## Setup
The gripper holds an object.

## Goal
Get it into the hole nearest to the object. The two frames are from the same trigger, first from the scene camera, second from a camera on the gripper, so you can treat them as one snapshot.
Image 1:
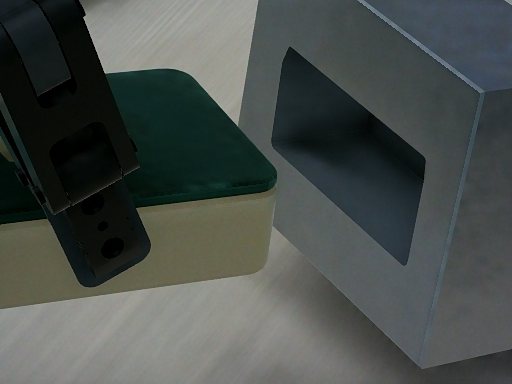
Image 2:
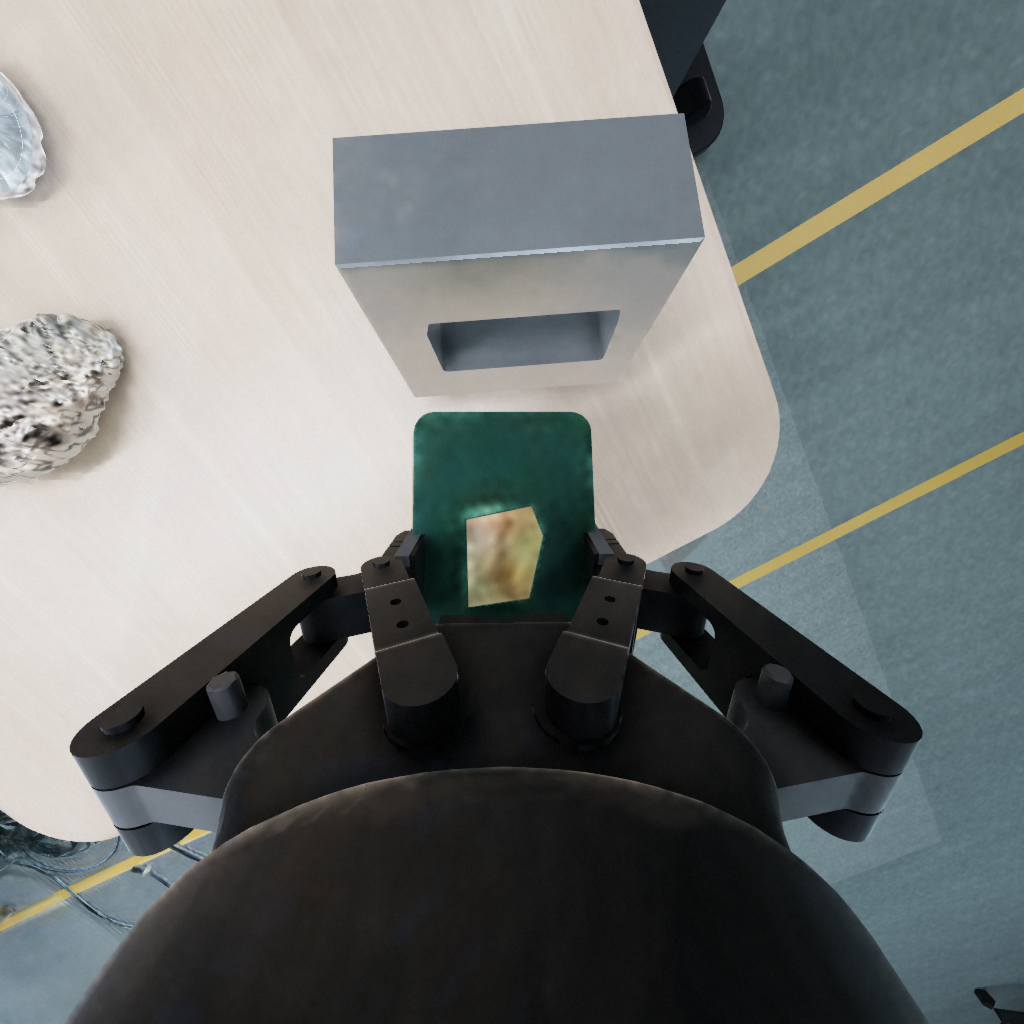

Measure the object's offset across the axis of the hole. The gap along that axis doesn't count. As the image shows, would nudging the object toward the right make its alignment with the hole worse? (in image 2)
No

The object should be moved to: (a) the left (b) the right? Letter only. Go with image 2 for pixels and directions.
b

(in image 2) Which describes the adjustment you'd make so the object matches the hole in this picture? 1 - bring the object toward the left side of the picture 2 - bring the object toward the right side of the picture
2

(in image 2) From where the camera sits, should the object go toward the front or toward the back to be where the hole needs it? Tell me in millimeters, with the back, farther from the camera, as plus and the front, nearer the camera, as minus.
-5.2 mm

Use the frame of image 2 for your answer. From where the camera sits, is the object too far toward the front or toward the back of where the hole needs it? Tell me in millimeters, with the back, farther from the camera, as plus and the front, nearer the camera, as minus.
+5.2 mm

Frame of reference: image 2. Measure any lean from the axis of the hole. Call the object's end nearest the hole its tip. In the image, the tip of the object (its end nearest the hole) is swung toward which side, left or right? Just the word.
right

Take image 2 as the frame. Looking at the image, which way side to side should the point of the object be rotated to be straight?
Left

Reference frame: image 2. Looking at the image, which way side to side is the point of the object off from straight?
Right
